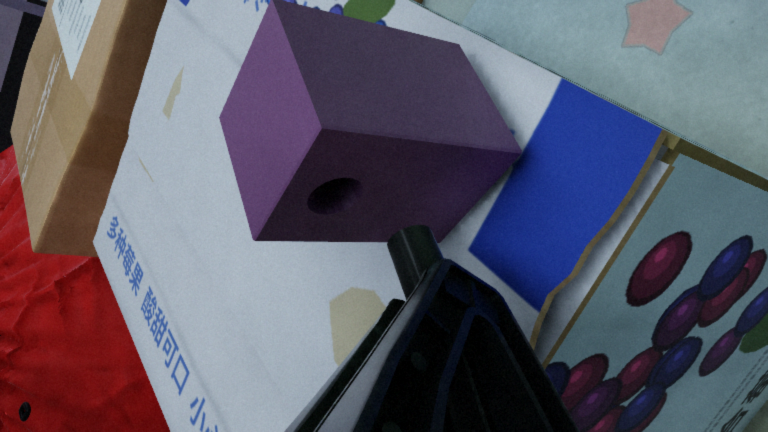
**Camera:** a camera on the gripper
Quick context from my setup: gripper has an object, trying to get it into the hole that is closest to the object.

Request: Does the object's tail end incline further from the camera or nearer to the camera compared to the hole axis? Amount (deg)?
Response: 0°
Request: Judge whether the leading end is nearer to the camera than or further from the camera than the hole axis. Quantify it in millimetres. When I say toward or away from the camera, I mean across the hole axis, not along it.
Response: 7.4 mm further
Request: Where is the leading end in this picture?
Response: x=409, y=238
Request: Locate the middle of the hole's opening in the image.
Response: x=335, y=196
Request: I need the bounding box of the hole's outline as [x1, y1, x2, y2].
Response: [307, 177, 363, 214]
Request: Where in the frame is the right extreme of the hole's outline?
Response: x=362, y=185
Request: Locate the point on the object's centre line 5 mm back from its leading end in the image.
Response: x=417, y=260
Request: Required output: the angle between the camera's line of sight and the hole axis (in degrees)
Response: 56
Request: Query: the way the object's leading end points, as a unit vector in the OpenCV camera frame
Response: [-0.31, -0.80, 0.51]
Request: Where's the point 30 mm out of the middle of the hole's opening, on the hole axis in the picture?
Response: x=388, y=337
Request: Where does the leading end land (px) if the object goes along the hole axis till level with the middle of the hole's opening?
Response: x=391, y=196
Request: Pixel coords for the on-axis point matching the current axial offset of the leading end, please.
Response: x=351, y=240
